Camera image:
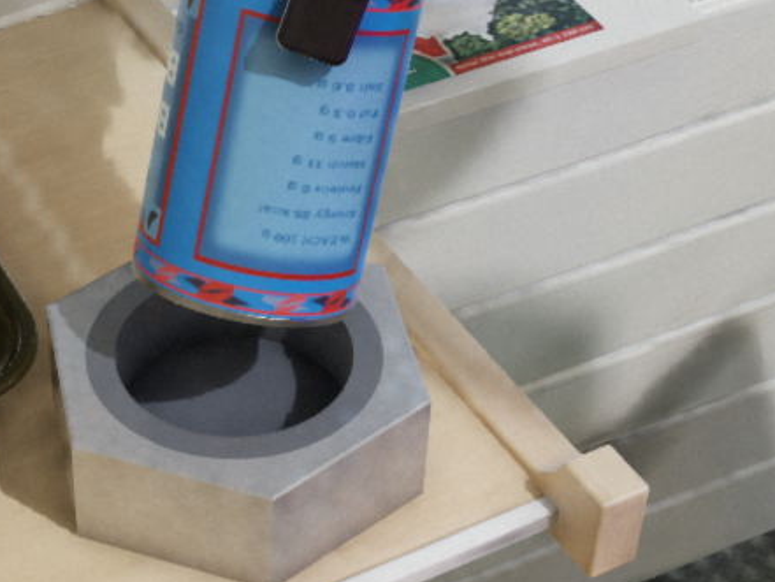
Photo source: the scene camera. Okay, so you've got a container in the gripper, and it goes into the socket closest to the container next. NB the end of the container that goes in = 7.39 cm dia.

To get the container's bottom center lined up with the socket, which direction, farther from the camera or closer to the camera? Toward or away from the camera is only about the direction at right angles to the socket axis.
closer
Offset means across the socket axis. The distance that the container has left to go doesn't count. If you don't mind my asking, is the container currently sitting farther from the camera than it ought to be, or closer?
farther
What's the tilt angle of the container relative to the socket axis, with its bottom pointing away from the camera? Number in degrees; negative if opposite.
-23
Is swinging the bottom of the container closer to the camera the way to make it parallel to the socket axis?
no
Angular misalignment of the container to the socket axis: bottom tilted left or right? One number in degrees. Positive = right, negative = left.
-11
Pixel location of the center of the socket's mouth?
[233, 351]
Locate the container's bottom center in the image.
[242, 284]
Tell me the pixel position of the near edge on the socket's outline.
[233, 437]
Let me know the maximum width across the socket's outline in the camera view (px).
238 px
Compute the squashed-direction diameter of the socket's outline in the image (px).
163 px
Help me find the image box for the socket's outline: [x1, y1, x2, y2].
[115, 273, 353, 436]
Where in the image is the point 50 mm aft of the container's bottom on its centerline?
[272, 137]
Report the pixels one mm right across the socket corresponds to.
3.0
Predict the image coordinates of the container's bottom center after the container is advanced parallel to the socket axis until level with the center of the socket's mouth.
[242, 343]
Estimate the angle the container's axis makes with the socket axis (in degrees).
25 degrees
